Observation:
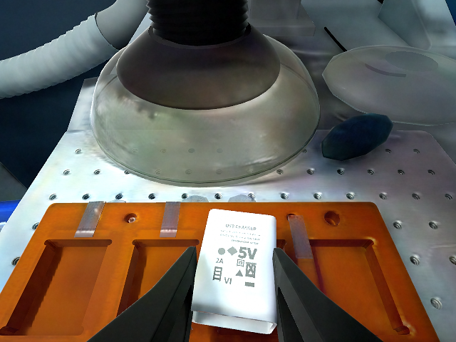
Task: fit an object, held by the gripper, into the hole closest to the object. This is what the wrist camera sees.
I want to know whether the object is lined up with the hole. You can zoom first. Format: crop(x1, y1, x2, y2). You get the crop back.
crop(130, 142, 330, 342)
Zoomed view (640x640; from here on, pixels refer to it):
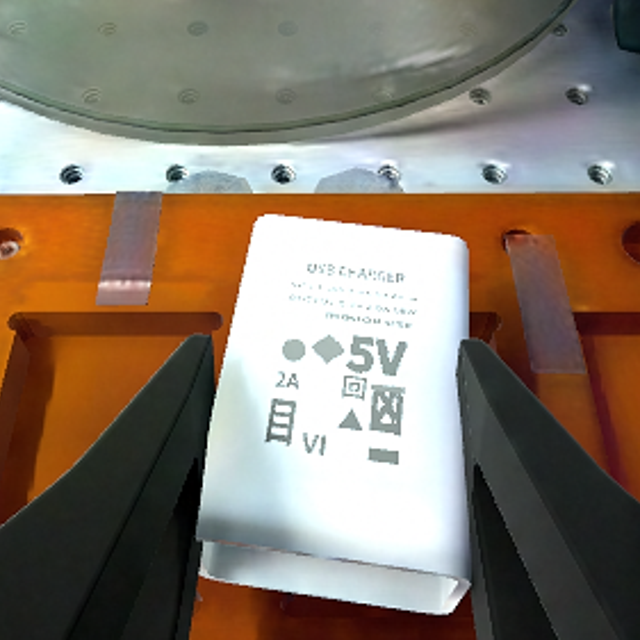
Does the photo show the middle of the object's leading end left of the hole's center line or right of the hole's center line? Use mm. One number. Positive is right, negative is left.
-10.2
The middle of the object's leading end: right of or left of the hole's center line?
Left
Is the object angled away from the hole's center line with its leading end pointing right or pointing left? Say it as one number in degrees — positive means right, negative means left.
0
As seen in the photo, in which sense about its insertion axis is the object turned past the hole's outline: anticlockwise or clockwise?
clockwise
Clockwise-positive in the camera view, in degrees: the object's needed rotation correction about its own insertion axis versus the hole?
-8°
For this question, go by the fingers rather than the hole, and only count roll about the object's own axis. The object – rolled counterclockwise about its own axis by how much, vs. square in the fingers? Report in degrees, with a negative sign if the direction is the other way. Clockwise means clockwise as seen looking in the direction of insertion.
-6
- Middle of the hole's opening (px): [403, 446]
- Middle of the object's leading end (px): [340, 426]
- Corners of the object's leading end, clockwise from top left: [261, 280], [449, 304], [443, 615], [204, 578]
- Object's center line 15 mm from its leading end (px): [343, 388]
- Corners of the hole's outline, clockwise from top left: [287, 310], [499, 310], [550, 619], [280, 619]
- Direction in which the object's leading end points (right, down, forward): [-0.01, 0.66, 0.75]
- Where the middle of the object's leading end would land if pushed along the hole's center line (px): [339, 443]
